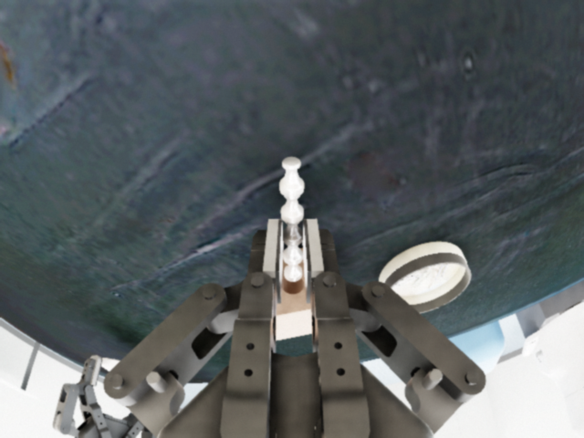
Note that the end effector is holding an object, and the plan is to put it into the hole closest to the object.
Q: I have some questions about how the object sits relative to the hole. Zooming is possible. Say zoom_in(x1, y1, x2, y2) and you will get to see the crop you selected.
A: zoom_in(250, 220, 350, 320)
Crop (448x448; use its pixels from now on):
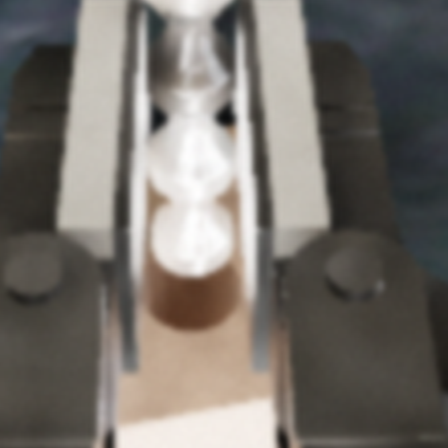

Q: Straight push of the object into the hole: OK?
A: Not yet. Move the object 6.7 mm nearer to the camera. Then slide it straight in.
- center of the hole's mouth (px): (190, 288)
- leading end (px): (192, 244)
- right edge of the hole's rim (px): (241, 289)
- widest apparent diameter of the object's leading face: 80 px
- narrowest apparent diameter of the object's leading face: 64 px
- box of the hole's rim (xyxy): [139, 247, 241, 331]
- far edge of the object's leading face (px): (193, 212)
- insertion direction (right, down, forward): [0.00, 0.72, 0.69]
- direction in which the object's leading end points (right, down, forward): [0.01, 0.73, 0.69]
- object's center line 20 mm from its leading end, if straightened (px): (194, 151)
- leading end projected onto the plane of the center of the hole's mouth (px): (192, 248)
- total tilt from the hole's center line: 1.0°
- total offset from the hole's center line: 6.7 mm
